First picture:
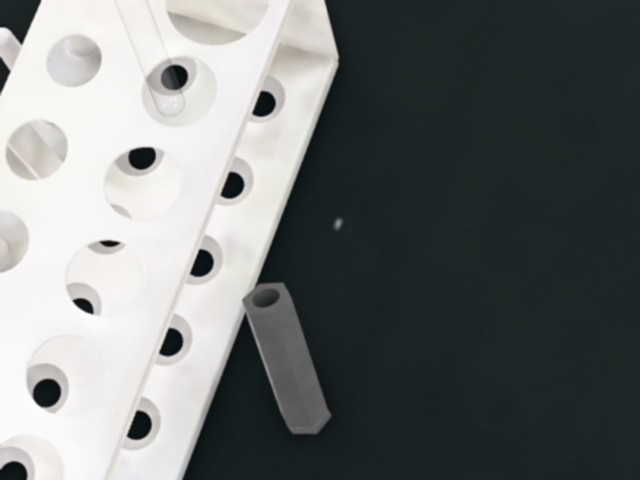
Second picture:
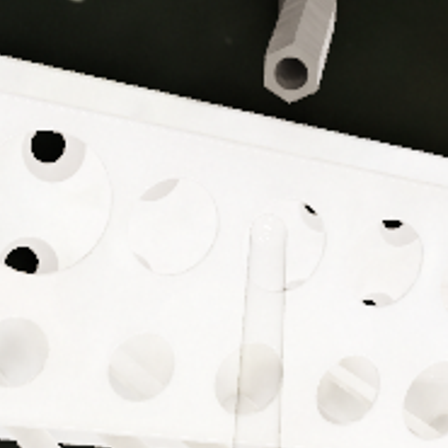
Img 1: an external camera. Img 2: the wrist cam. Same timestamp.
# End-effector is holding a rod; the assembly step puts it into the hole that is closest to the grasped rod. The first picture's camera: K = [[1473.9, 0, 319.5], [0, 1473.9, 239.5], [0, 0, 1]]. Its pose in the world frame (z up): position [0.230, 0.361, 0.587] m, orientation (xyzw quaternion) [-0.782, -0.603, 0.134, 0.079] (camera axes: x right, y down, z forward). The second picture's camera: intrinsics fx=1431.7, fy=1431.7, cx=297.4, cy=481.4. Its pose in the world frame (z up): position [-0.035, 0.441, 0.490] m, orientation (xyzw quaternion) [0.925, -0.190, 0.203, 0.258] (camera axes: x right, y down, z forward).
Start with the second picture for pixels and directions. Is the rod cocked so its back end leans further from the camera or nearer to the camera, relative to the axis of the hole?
Nearer

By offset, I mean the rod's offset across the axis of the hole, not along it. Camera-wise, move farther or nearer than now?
Nearer

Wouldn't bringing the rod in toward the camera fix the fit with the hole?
Yes
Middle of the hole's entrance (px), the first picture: [266, 298]
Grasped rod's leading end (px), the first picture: [173, 111]
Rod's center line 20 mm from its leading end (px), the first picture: [150, 52]
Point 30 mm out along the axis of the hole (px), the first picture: [239, 219]
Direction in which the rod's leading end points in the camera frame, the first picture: [0.23, 0.70, 0.67]
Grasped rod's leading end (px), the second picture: [268, 225]
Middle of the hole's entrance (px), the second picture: [291, 73]
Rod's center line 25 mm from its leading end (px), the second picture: [265, 280]
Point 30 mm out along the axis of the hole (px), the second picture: [276, 120]
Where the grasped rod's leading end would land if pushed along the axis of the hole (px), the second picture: [304, 100]
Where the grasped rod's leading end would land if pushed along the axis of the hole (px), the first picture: [242, 307]
